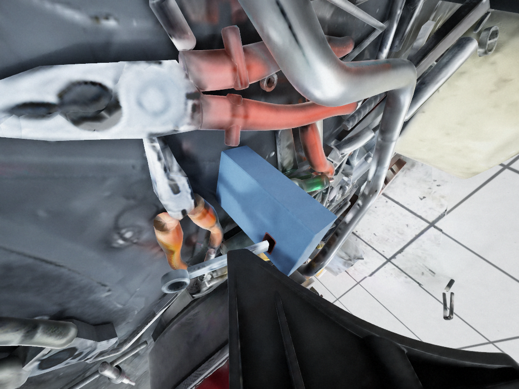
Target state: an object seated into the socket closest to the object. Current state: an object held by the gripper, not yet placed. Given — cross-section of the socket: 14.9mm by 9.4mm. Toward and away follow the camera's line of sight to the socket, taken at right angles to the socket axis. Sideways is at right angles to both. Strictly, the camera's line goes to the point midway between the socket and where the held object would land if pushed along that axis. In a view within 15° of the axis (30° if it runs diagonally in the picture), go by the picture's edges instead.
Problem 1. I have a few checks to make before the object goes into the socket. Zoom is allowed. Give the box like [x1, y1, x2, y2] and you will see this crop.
[230, 200, 330, 300]
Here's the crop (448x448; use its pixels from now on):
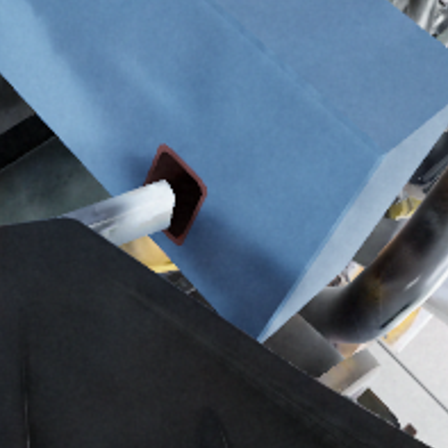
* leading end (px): [166, 203]
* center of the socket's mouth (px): [171, 195]
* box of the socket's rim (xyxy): [140, 146, 204, 242]
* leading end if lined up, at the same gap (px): [141, 216]
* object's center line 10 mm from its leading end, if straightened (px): [117, 237]
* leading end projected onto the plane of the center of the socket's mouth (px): [197, 182]
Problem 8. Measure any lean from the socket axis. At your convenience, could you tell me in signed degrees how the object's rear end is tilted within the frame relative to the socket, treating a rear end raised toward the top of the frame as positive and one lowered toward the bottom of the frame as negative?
+13°
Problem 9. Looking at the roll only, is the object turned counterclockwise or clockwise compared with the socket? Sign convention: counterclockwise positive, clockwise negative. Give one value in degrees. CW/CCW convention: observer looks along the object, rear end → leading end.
3
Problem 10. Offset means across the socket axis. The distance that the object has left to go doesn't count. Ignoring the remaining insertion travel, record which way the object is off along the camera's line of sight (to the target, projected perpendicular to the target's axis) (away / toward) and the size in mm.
Toward, 7.9 mm
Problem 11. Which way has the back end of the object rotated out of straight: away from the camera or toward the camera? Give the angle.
Away from the camera, 16°
